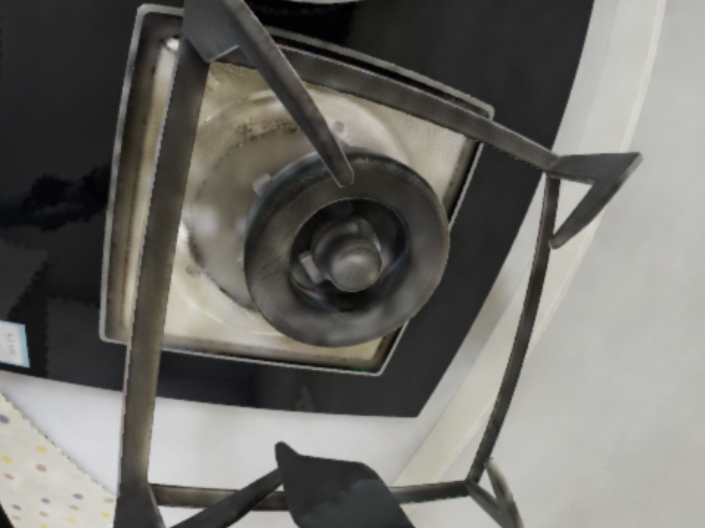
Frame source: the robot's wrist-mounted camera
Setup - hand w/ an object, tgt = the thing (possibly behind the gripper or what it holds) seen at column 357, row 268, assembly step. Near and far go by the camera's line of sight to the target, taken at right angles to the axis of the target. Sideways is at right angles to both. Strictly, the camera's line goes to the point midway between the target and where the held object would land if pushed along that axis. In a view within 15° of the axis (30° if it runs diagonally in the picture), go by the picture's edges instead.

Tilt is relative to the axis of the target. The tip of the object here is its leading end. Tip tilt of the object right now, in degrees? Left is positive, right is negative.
+16°
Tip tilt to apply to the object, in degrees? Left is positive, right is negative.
-16°
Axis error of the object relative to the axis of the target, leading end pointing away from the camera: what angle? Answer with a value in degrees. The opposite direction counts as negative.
13
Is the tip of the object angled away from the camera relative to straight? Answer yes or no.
yes
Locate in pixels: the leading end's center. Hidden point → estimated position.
[378, 317]
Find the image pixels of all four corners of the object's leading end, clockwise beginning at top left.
[183, 25], [562, 157], [472, 494], [116, 500]
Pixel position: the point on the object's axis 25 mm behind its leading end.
[405, 332]
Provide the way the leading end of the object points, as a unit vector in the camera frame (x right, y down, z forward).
[-0.18, -0.19, 0.97]
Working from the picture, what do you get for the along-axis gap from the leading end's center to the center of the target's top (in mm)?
45.9
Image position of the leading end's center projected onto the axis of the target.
[385, 315]
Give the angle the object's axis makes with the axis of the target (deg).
21
